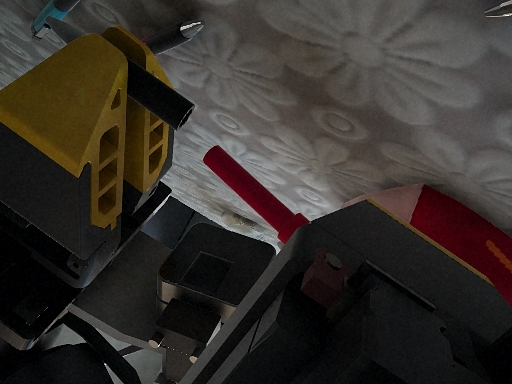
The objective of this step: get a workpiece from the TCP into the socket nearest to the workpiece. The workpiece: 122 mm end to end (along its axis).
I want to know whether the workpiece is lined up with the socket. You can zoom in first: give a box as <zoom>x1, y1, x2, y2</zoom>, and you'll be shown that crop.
<zoom>130, 70, 270, 210</zoom>
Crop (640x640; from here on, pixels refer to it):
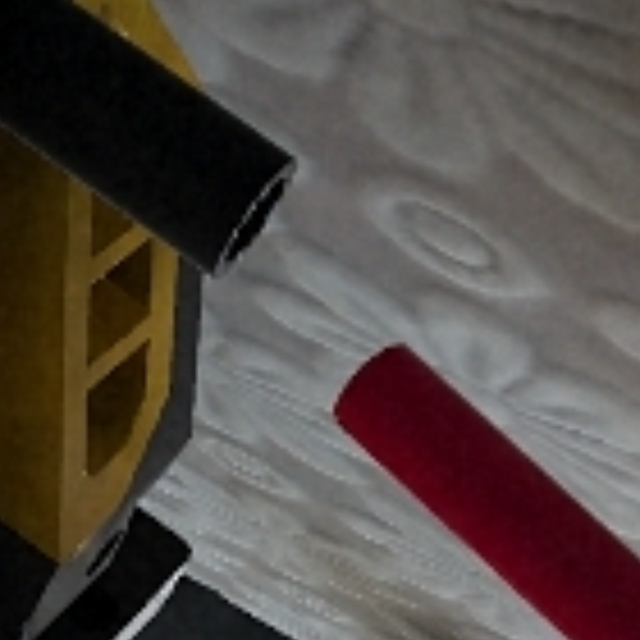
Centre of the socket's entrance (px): (256, 219)
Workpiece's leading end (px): (372, 385)
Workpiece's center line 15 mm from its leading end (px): (519, 519)
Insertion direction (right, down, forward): [-0.81, -0.58, -0.05]
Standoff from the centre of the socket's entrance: 13.9 mm
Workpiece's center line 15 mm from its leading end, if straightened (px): (542, 506)
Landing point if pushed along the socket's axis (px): (213, 272)
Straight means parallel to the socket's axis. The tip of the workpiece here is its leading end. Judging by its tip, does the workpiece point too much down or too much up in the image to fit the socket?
up
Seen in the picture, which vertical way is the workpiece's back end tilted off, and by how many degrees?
Down, 6°
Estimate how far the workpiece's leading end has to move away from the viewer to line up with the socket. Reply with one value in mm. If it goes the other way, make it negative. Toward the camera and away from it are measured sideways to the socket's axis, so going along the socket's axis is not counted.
2.1
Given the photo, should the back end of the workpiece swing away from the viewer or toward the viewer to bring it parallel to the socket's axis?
Away
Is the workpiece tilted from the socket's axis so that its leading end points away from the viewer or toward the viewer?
Away
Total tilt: 20°
